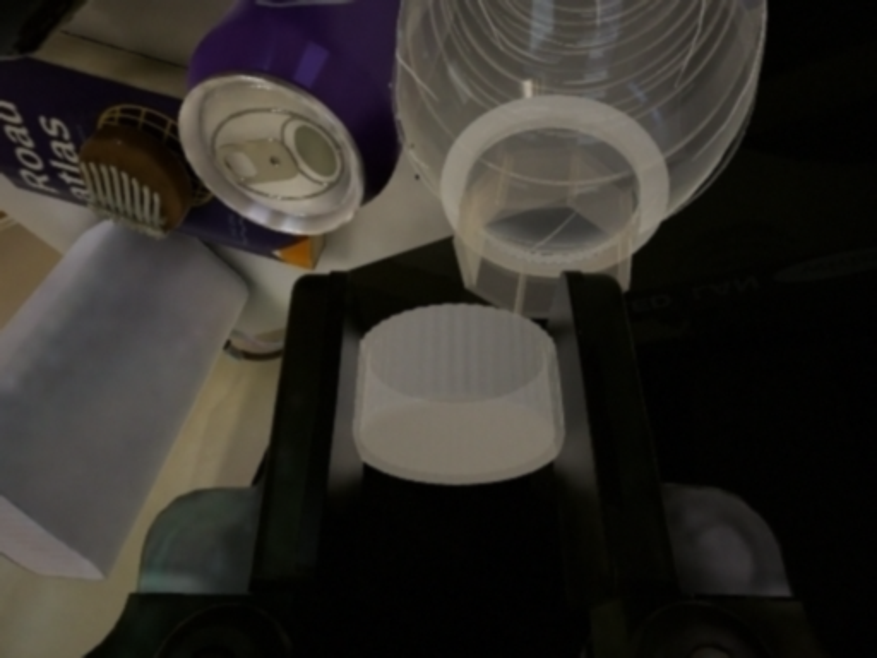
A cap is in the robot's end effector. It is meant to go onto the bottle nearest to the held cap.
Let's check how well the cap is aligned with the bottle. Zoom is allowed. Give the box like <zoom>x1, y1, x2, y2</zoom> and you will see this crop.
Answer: <zoom>220, 70, 680, 530</zoom>
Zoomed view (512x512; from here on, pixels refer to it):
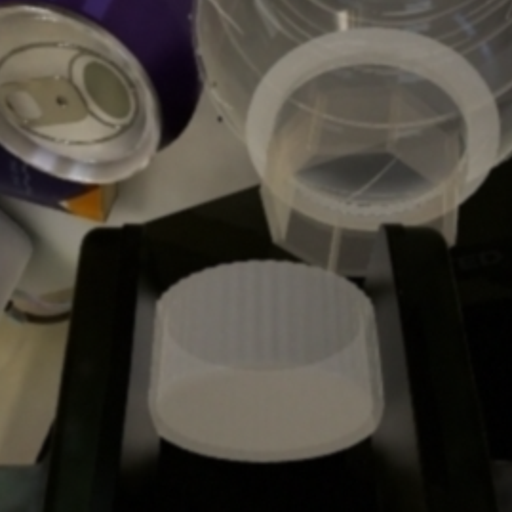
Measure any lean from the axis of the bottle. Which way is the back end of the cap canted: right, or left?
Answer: It's canted right.
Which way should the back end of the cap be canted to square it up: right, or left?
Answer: It should be canted left.
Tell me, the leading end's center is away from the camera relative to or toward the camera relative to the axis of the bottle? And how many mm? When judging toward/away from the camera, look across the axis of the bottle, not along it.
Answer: Away, 15 mm
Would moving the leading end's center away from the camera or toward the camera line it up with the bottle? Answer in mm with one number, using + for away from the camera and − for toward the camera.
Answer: -15
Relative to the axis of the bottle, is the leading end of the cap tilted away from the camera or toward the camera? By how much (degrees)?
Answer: Toward, 1°
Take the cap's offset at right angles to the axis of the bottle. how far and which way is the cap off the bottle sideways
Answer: 9 mm left
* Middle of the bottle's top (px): (358, 218)
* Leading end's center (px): (263, 326)
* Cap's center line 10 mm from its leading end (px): (263, 396)
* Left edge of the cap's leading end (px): (152, 324)
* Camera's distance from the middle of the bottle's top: 7.6 cm
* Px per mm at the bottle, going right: 8.6
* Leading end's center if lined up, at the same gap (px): (351, 270)
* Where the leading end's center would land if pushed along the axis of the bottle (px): (273, 278)
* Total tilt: 11°
